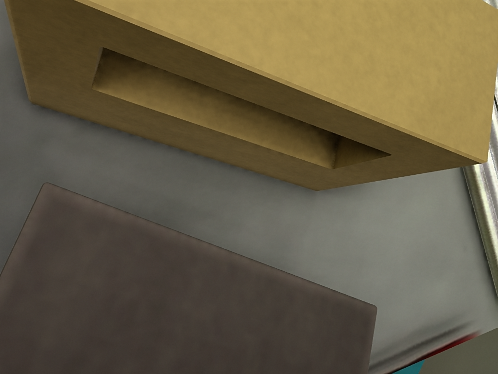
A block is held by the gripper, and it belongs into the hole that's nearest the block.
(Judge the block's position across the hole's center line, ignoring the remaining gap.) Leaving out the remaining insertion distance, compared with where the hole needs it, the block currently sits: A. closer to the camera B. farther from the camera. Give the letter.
A
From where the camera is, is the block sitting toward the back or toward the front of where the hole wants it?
front
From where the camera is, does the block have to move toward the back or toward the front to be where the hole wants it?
back
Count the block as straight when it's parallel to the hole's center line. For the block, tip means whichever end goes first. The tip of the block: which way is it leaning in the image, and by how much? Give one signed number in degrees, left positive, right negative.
-4°
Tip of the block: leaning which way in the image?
Right
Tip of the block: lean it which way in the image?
Left
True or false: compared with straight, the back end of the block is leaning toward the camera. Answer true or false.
true
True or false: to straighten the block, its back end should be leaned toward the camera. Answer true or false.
false
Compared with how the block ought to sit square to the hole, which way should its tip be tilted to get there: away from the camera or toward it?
Toward it
